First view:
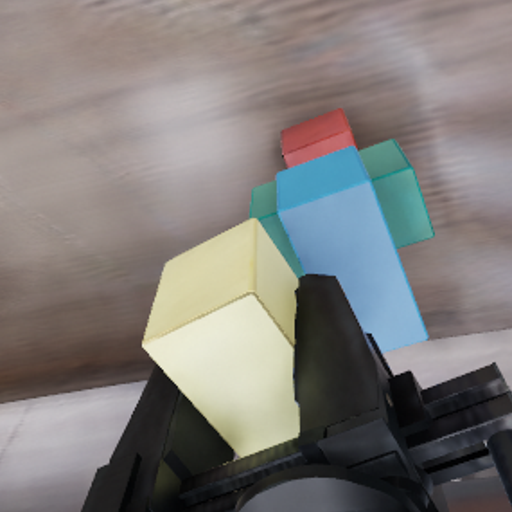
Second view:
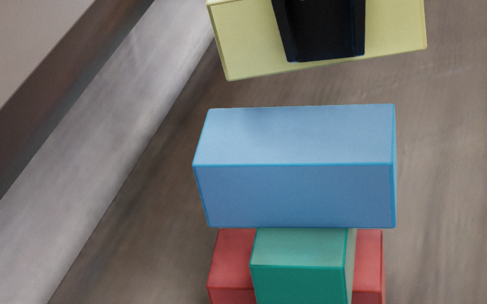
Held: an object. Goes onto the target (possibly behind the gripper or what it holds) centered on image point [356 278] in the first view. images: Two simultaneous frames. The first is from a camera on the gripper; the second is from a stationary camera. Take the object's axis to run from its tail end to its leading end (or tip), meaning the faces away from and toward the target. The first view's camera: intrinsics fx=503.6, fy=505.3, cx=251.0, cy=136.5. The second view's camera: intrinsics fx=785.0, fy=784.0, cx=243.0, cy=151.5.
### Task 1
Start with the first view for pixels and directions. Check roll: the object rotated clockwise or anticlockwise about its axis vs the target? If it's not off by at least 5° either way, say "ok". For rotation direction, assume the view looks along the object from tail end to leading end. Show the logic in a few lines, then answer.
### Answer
Across its leading end, its midline runs from [224, 339] to [313, 298]
Matched to the target, that would run from [221, 334] to [315, 304]
So it's rolled about 8° anticlockwise
=> Anticlockwise

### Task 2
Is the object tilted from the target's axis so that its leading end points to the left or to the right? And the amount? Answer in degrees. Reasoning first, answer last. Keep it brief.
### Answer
Leading end at [267, 319]
20 mm back along its center line: [269, 379]
If it were straight, that would be at [266, 376]
The difference has a component of 2.1 px to the right
At about 4.16 px/mm, that's 2.1 / 4.16 = 0.5 mm
Its tail end leans asin(0.5 / 20) = 1° that way, so its leading end points to the left
=> Left, 1°

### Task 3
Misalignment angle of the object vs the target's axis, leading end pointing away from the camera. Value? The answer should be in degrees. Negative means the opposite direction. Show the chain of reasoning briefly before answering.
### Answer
If it were straight, the object would be seen about 40° from end-on
It's seen about 43° from end-on
Its tail end leans 43 - 40 = 3° further from the camera, so its leading end points nearer to the camera
=> -3
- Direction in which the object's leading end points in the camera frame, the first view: [0.01, -0.39, 0.92]
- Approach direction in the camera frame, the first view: [0.05, -0.34, 0.94]
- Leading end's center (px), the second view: [322, 42]
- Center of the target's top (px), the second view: [294, 133]
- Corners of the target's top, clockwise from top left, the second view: [207, 107], [395, 102], [394, 164], [189, 166]
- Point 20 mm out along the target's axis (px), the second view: [286, 80]
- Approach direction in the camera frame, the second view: [0.15, 0.75, 0.64]
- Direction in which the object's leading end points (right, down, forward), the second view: [0.20, 0.74, 0.64]
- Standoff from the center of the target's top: 16.2 mm
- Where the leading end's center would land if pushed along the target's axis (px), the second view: [326, 83]
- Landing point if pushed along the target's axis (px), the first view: [268, 283]
